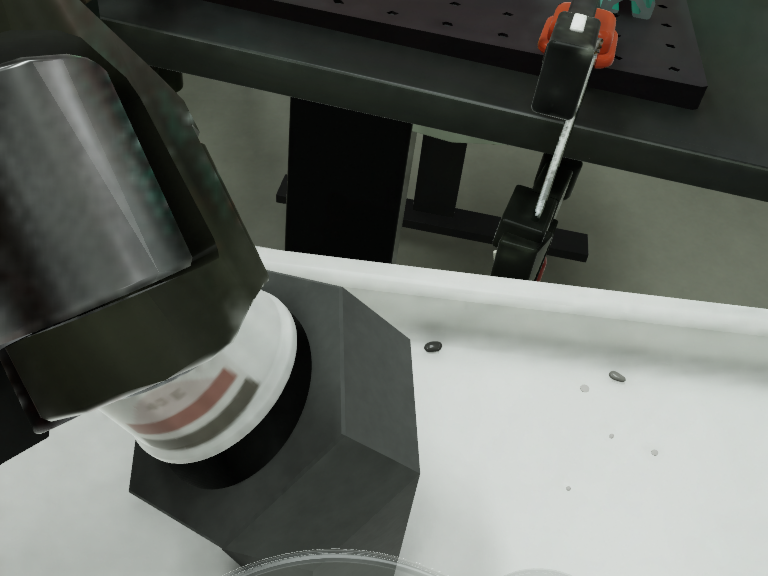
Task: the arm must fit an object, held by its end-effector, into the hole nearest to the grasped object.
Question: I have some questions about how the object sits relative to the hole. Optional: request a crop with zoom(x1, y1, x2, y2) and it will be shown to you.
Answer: zoom(10, 200, 360, 550)
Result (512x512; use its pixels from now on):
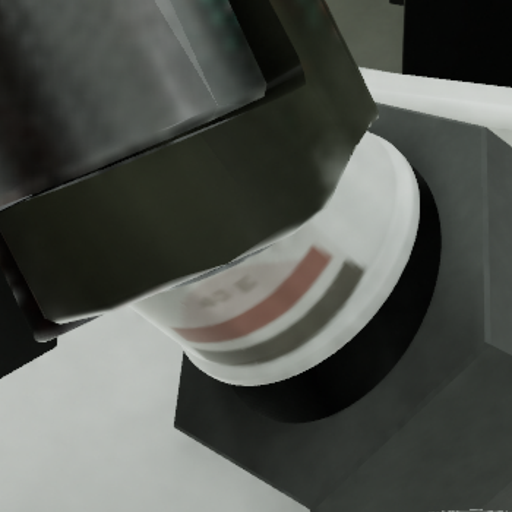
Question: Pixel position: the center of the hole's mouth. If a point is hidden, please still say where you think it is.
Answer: (324, 278)
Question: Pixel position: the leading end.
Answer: (302, 256)
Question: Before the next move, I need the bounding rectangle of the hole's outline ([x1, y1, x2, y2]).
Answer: [218, 148, 441, 422]
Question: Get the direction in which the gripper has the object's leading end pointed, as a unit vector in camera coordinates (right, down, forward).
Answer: [0.45, 0.59, 0.67]
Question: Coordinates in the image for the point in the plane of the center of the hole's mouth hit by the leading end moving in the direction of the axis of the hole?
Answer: (318, 264)
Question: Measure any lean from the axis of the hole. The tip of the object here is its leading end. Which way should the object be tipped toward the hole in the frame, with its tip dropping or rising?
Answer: rising
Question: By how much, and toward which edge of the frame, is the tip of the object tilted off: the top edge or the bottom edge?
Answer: 10° toward the bottom edge
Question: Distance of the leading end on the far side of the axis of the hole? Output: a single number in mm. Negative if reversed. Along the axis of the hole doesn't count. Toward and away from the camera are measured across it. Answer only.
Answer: +3
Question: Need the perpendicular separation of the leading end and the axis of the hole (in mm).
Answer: 3
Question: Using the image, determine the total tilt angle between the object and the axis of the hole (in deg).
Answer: 11
